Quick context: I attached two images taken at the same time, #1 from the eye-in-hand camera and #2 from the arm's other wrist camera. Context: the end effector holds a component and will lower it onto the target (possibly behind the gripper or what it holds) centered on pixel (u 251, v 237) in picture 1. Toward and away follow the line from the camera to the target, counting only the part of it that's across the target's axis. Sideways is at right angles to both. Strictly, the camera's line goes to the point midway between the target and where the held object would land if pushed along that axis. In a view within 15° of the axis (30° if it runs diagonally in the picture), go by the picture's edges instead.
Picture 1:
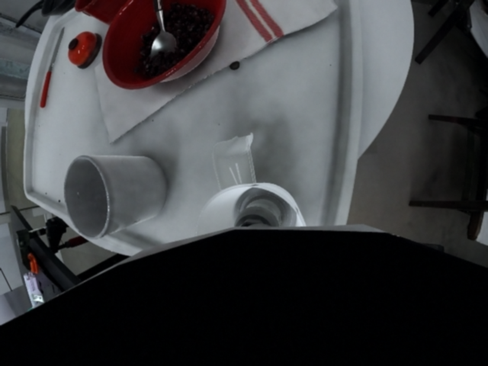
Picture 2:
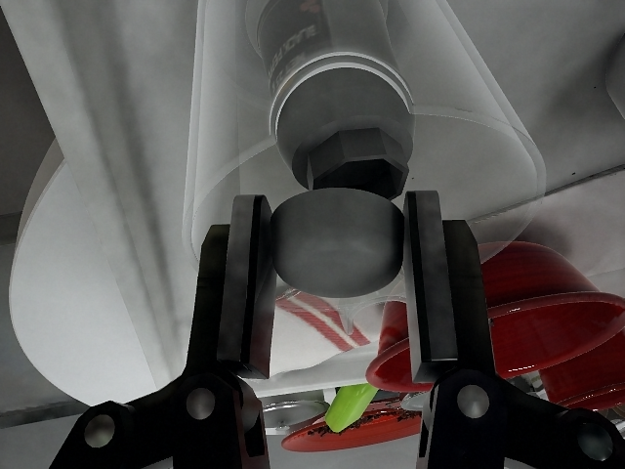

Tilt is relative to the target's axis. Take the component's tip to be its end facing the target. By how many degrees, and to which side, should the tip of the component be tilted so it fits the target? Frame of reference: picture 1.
10° to the right
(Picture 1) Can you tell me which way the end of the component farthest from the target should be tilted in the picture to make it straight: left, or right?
Left
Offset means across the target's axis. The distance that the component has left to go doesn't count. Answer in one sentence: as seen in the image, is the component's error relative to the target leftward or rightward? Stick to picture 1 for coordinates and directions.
Its error is rightward.
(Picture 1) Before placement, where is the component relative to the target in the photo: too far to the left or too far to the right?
It's too far to the right.
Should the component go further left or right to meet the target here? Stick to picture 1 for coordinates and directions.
left
